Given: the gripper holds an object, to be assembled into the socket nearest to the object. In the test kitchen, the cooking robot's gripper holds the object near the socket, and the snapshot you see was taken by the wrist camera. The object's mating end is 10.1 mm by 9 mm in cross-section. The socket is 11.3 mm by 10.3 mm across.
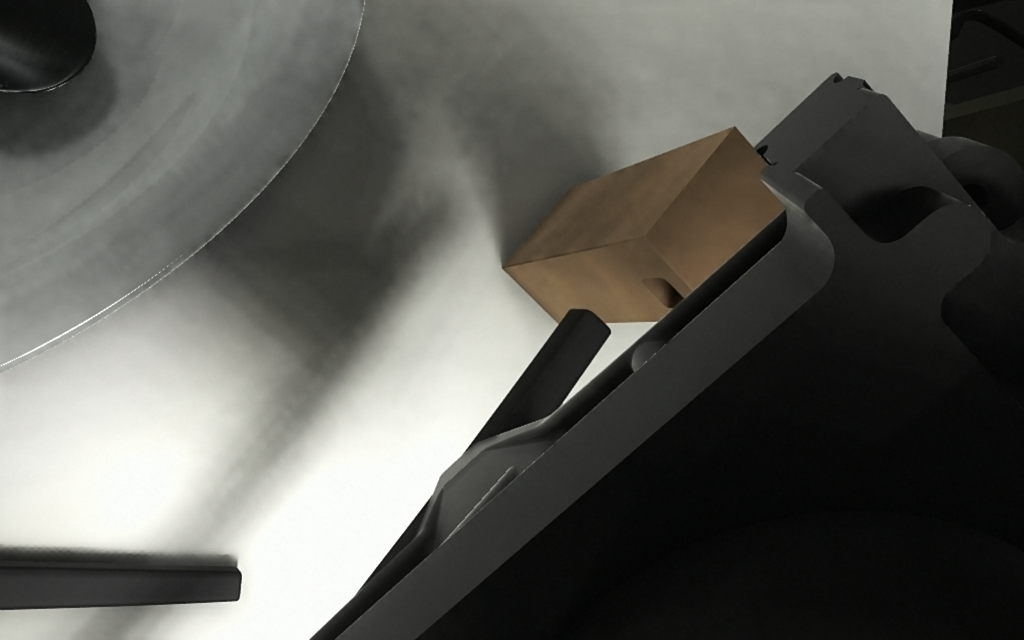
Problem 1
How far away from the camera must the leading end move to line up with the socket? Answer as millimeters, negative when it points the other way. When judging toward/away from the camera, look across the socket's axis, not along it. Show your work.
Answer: Leading end at (591, 319), socket at (665, 293)
Gap along the axis ≈ 15.6 mm
Pushed straight in, it lands at (631, 270)
Its miss has a component of 2.5 px away from the camera
Scale that way ≈ 1.62 px/mm
Offset = 2.5 / 1.62 = 1.5 mm
Answer: -1.5
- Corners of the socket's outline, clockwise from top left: (639, 279), (663, 276), (692, 307), (667, 308)
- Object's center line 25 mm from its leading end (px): (529, 405)
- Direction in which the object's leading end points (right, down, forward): [0.58, -0.77, 0.26]
